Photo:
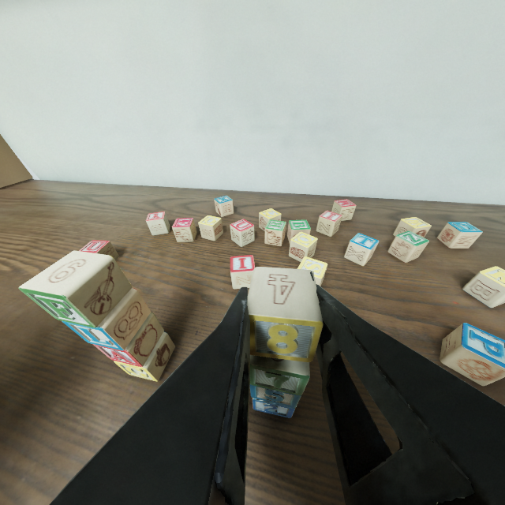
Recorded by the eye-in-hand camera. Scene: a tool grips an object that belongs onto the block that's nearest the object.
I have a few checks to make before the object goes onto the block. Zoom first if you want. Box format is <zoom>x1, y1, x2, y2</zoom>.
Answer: <zoom>210, 240, 350, 380</zoom>
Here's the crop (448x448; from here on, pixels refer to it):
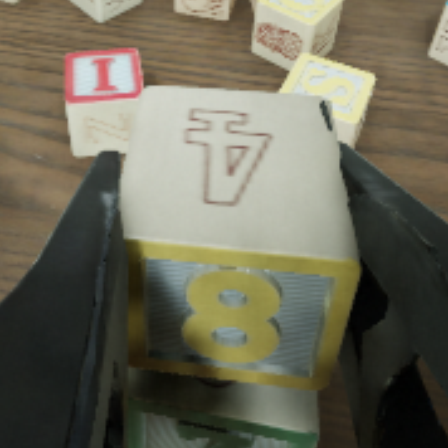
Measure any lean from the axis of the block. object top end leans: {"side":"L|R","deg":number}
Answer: {"side":"L","deg":1.8}
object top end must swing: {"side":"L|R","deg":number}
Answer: {"side":"R","deg":1.8}
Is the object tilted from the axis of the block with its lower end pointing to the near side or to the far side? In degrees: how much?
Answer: 4.7° to the near side
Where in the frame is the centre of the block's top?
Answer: (224, 315)
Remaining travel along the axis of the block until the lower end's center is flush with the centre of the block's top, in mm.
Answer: 4 mm
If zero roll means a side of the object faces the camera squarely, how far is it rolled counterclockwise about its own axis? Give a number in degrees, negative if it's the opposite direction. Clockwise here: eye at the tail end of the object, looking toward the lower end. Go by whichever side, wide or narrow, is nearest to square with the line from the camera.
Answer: 2.1
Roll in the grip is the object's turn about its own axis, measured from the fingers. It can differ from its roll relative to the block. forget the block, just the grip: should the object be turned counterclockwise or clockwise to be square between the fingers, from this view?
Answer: counterclockwise
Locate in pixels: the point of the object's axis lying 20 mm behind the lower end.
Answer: (229, 206)
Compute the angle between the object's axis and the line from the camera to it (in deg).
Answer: 33.7
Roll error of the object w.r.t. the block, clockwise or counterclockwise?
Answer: counterclockwise
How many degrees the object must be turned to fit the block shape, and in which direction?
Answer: 2.9° clockwise
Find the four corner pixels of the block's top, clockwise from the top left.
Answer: (153, 223), (312, 248), (318, 437), (119, 396)
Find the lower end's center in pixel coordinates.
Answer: (223, 288)
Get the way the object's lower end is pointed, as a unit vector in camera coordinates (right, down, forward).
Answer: [0.04, 0.83, 0.56]
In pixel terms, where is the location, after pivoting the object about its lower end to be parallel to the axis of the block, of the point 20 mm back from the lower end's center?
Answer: (232, 216)
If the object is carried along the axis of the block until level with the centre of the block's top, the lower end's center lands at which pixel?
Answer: (221, 301)
